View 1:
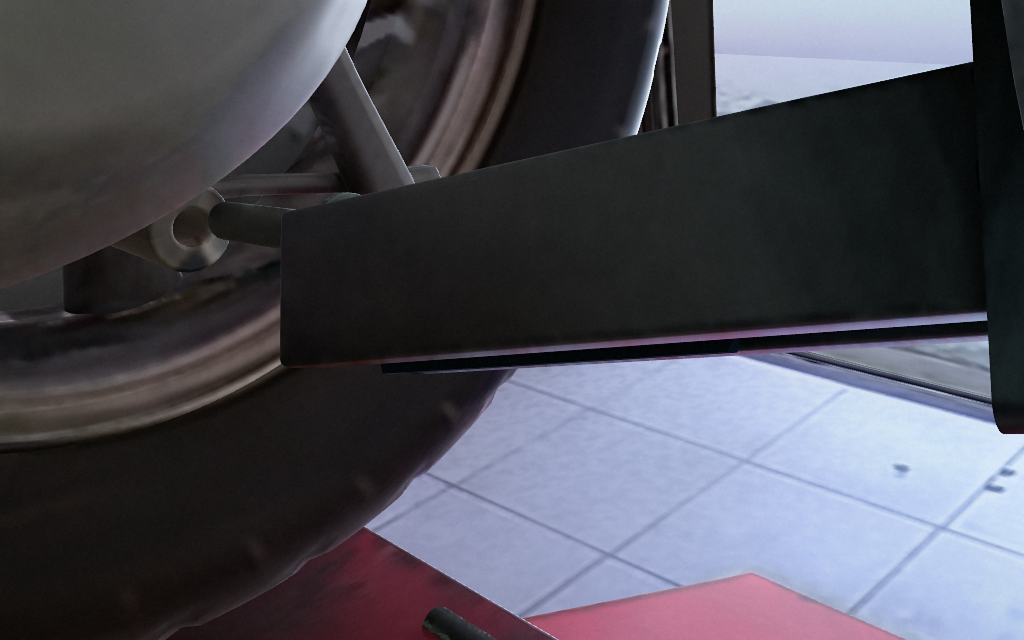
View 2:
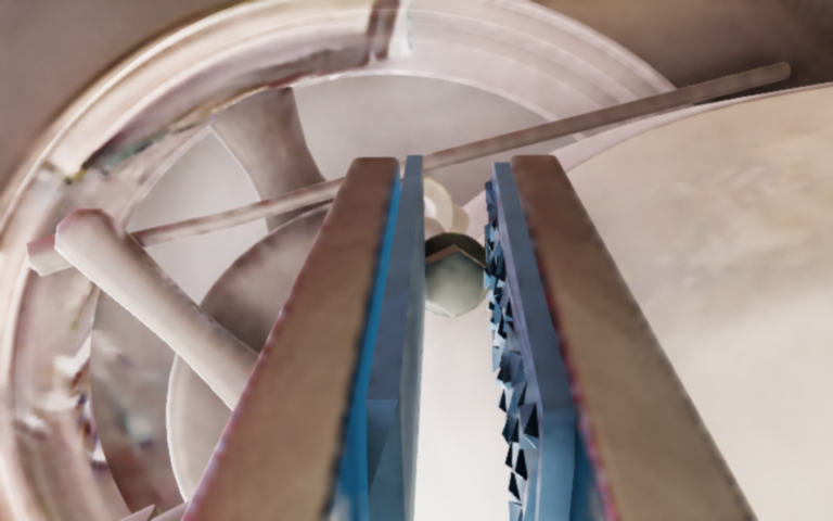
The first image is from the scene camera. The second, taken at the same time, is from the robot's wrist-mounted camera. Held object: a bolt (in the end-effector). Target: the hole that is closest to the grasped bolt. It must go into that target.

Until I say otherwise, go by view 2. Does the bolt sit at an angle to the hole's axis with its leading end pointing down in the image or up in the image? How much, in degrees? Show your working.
Leading end at x=426, y=232
30 mm back along its center line: x=446, y=267
If it were straight, that would be at x=440, y=252
The difference has a component of 15.5 px down in the image
At about 6.79 px/mm, that's 15.5 / 6.79 = 2.3 mm
Its rear end leans asin(2.3 / 30) = 4° that way, so its leading end points up in the image
=> up, 4°

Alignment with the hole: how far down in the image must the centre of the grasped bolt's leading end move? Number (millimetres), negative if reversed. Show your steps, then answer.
Leading end at x=426, y=232, hole at x=417, y=212
Gap along the axis ≈ 11.1 mm
Pushed straight in, it lands at x=423, y=226
Its miss has a component of 14.2 px down in the image
Scale that way ≈ 4.97 px/mm
Offset = 14.2 / 4.97 = 2.9 mm
=> -2.9

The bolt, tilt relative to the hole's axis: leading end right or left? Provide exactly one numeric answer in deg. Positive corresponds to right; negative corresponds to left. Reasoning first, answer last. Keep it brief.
Leading end at x=426, y=232
30 mm back along its center line: x=446, y=267
If it were straight, that would be at x=440, y=252
The difference has a component of 6.0 px right
At about 6.83 px/mm, that's 6.0 / 6.83 = 0.9 mm
Its rear end leans asin(0.9 / 30) = 2° that way, so its leading end points left
=> -2

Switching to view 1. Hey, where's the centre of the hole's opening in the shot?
x=192, y=228

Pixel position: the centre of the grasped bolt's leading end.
x=223, y=220

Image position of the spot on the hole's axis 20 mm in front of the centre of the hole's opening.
x=255, y=248

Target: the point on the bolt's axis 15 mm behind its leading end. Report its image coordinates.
x=272, y=227

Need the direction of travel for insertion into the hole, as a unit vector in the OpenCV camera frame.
[-0.68, -0.21, 0.71]

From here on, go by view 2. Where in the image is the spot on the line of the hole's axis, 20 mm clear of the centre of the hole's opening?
x=423, y=221

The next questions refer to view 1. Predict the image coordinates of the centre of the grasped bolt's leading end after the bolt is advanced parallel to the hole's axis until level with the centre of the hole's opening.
x=189, y=210

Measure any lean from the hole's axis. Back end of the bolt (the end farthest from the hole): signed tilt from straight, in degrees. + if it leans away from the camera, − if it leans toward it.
-2°

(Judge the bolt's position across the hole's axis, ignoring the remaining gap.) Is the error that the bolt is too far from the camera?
No
